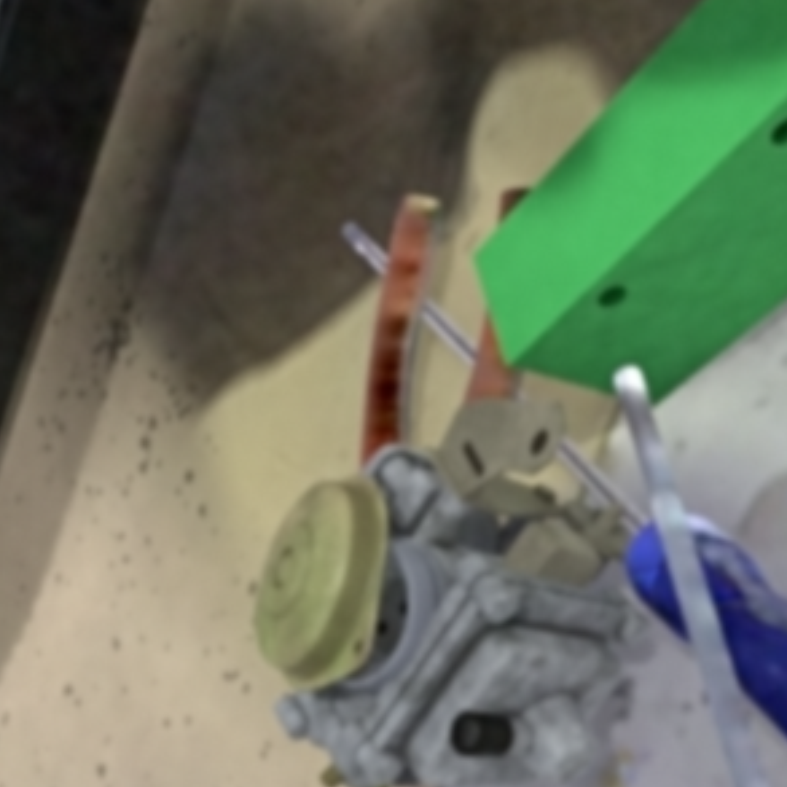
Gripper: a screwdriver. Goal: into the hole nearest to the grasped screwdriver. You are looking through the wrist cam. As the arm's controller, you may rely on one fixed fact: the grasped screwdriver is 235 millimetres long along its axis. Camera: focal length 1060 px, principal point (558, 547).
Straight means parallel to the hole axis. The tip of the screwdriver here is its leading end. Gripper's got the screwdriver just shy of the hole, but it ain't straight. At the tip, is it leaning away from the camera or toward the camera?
Away
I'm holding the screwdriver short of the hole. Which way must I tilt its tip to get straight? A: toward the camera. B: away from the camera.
A
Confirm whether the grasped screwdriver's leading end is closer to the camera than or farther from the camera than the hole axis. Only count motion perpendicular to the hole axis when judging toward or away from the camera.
Closer
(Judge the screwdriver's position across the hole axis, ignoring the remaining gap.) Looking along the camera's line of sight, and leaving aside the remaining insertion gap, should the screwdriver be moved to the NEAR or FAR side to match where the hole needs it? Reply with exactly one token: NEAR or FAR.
FAR
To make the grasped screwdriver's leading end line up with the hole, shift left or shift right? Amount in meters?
Right, 0.003 m
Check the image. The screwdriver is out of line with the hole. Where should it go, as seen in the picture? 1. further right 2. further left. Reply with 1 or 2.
1
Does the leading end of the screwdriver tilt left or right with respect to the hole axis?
Right
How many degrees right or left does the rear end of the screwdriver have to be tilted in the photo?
4° right.
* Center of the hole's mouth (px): (612, 296)
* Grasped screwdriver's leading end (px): (626, 374)
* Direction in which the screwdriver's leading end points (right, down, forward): [-0.17, -0.83, 0.53]
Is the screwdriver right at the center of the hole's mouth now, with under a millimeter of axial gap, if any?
No
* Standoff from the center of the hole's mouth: 0.026 m
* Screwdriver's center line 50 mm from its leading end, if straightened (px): (705, 584)
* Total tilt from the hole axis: 9°
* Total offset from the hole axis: 0.009 m
